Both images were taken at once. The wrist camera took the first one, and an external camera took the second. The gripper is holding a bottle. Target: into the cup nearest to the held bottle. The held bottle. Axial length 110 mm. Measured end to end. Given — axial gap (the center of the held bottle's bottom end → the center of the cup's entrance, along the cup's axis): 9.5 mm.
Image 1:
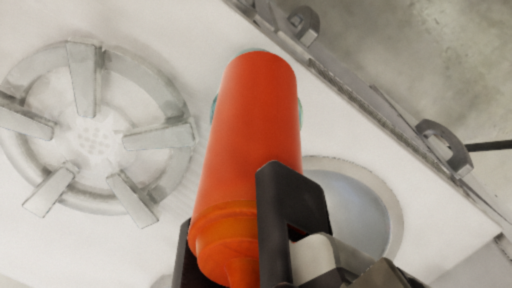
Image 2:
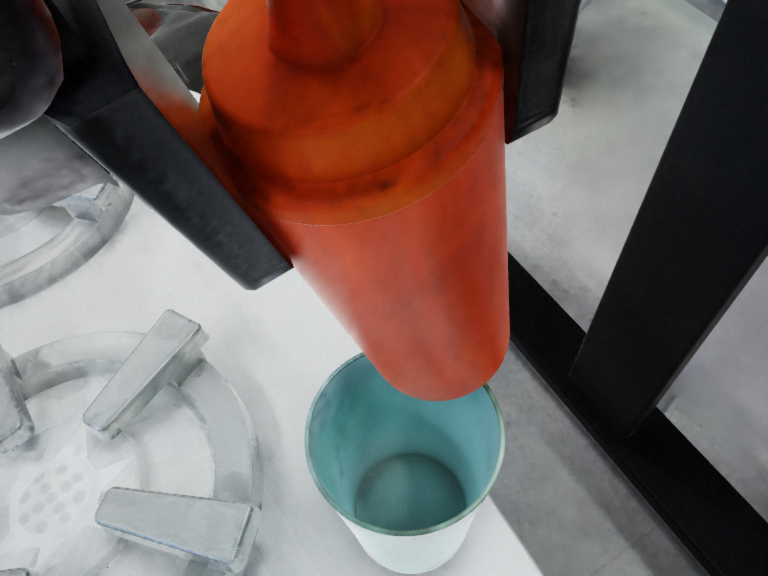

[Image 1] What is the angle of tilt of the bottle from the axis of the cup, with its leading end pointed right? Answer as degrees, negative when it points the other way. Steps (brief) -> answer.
Leading end at x=259, y=83
50 mm back along its center line: x=253, y=161
If it were straight, that would be at x=263, y=133
The difference has a component of 11.6 px left
At about 2.88 px/mm, that's 11.6 / 2.88 = 4.0 mm
Its rear end leans asin(4.0 / 50) = 5° that way, so its leading end points right
Answer: 5

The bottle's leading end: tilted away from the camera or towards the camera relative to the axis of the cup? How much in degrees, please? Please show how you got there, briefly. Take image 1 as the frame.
If it were straight, the bottle would be seen about 19° from end-on
It's seen about 33° from end-on
Its rear end leans 33 - 19 = 14° away from the camera, so its leading end points towards the camera
Answer: Towards, 14°

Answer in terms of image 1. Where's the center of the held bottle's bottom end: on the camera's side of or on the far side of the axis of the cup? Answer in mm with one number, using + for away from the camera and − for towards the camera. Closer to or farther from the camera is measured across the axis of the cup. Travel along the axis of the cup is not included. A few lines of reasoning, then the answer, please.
Image 1: leading end at x=259, y=83, cup at x=256, y=119
Image 2: leading end at x=437, y=332, cup at x=403, y=429
Let g be the gap along the axis, d the offset away from image 1's camera, and s the offset to the right in image 1
s ≈ 2.3 mm
In image 1 it looks -16.3 mm out along the axis: 0.42 g + 0.91 d - 0.01 s = -16.3
In image 2 it looks 21.9 mm out along the axis: 0.39 g - 0.86 d - 0.34 s = 21.9
Solving: g = 9.3 mm, d = -22.2 mm
Answer: -22.2
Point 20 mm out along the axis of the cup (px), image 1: x=257, y=138
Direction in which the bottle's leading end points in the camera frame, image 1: [0.05, -0.67, 0.74]
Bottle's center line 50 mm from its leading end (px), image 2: x=399, y=229
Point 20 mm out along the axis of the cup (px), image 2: x=400, y=390
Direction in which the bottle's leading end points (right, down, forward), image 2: [0.21, 0.41, 0.89]
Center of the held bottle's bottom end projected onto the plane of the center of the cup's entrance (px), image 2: x=437, y=352
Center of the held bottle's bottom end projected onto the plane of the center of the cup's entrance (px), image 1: x=258, y=77
